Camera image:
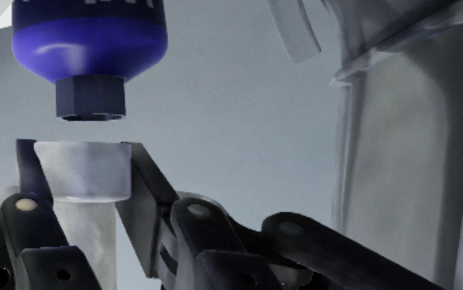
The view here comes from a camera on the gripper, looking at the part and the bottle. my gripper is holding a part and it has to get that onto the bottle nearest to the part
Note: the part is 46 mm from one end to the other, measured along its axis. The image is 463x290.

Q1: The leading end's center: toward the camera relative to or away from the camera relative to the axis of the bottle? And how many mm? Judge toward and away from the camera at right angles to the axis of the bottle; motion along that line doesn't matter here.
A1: Hard to tell from this view: somewhere between 22.0 mm toward and 7.0 mm toward. I'd look again from closer, or from another side.
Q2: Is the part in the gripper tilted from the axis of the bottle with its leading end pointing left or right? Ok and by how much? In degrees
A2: Right, 1 deg
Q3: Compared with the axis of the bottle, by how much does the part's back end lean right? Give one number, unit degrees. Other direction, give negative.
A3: -1
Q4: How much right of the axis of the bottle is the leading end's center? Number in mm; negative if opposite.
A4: -3.4
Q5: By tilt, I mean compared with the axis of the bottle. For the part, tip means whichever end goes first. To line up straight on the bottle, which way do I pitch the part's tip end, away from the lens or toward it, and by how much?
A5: Away from the lens, 2°
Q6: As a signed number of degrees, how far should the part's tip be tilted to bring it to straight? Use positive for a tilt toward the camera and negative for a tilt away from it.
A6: -2°
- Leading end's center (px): [81, 143]
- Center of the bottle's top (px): [91, 118]
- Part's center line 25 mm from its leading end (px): [83, 232]
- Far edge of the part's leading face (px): [82, 145]
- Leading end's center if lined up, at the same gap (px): [92, 145]
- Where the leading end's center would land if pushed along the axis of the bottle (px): [80, 114]
